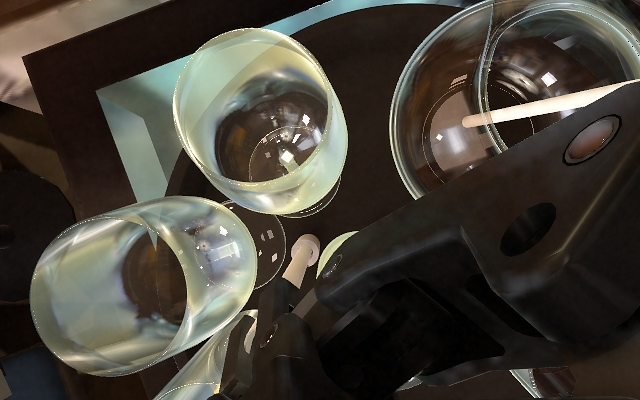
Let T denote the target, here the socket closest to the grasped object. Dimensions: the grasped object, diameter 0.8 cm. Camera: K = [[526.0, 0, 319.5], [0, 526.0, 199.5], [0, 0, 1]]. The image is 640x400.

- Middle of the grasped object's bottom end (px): [305, 250]
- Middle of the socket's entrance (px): [305, 253]
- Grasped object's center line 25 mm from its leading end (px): [303, 255]
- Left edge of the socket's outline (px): [297, 253]
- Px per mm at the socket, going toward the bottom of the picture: 1.6
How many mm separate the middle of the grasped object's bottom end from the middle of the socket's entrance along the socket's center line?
Hard to tell when looking along the axis: about 0 to 30 mm. A look from the side would settle it.
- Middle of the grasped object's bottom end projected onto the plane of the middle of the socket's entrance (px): [305, 250]
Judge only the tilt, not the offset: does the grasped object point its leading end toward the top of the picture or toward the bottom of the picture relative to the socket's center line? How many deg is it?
1° up
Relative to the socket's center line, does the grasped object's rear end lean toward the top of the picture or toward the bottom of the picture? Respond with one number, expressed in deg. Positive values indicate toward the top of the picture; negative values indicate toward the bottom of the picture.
-1
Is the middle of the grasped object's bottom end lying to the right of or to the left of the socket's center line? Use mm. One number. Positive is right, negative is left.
+0.3
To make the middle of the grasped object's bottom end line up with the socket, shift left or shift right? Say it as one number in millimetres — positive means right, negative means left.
-0.3
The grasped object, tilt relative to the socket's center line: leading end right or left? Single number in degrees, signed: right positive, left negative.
+1
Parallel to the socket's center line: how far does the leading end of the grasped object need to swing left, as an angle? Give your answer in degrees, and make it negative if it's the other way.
+1
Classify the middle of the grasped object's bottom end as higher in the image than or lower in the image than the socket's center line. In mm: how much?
1.6 mm higher
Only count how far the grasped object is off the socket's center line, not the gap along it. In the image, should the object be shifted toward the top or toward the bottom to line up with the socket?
Toward the bottom
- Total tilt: 1°
